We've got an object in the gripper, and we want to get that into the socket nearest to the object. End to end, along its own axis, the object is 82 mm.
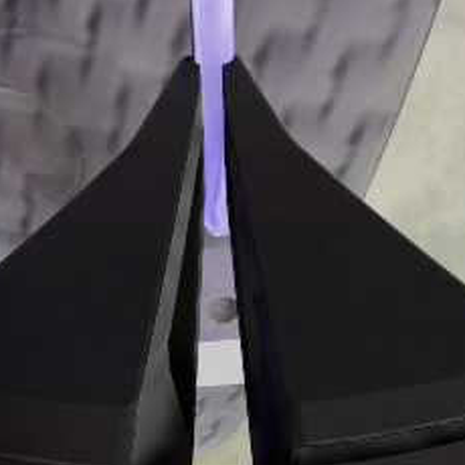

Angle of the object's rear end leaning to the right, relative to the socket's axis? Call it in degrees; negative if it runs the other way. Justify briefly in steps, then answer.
Leading end at (220, 228)
50 mm back along its center line: (213, 51)
If it were straight, that would be at (216, 65)
The difference has a component of 3.7 px to the left
At about 5.99 px/mm, that's 3.7 / 5.99 = 0.6 mm
Its rear end leans asin(0.6 / 50) = 1° that way, so its leading end points to the right
=> -1
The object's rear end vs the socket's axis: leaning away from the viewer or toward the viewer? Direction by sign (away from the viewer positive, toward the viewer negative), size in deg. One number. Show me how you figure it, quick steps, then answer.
If it were straight, the object would be seen about 33° from end-on
It's seen about 37° from end-on
Its rear end leans 37 - 33 = 4° away from the viewer, so its leading end points toward the viewer
=> 4
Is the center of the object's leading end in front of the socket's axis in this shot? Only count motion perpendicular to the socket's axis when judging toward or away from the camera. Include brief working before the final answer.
Leading end at (220, 228), socket at (223, 309)
Gap along the axis ≈ 30.2 mm
Pushed straight in, it lands at (221, 288)
Its miss has a component of 21.4 px away from the viewer
Scale that way ≈ 3.31 px/mm
Offset = 21.4 / 3.31 = 6.5 mm
=> No
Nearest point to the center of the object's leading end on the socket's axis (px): (223, 252)
